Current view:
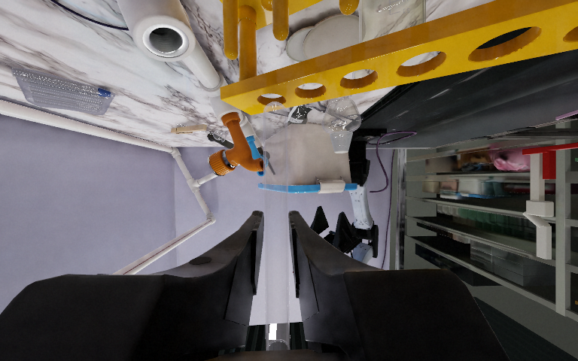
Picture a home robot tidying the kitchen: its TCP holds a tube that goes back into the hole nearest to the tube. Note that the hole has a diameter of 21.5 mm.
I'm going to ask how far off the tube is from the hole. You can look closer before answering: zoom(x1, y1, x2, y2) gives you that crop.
zoom(210, 80, 330, 200)
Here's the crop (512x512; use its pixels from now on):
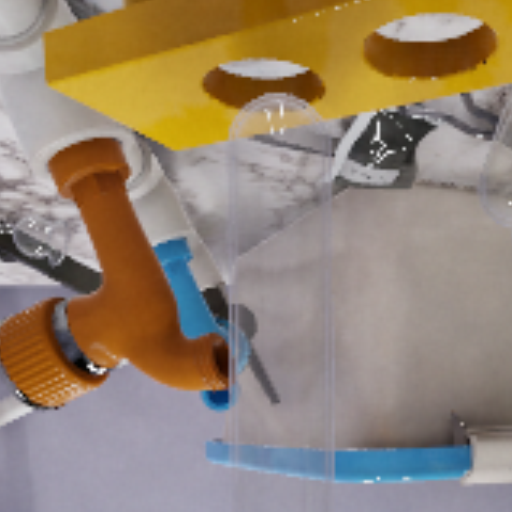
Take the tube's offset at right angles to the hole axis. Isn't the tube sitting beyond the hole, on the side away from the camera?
Yes
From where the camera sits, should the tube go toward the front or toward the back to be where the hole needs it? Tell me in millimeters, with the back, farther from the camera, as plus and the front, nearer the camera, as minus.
-3.3 mm
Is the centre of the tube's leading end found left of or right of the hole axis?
Right
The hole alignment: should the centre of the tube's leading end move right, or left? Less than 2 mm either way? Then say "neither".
Left
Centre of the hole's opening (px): [263, 88]
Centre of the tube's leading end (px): [278, 98]
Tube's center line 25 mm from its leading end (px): [280, 230]
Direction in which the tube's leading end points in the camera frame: [-0.01, -1.00, 0.00]
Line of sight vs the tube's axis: 66°
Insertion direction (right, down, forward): [-0.01, -1.00, -0.01]
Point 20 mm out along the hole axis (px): [265, 196]
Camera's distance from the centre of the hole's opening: 15.5 cm
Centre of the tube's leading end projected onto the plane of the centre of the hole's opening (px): [278, 96]
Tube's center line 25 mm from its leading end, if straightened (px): [280, 230]
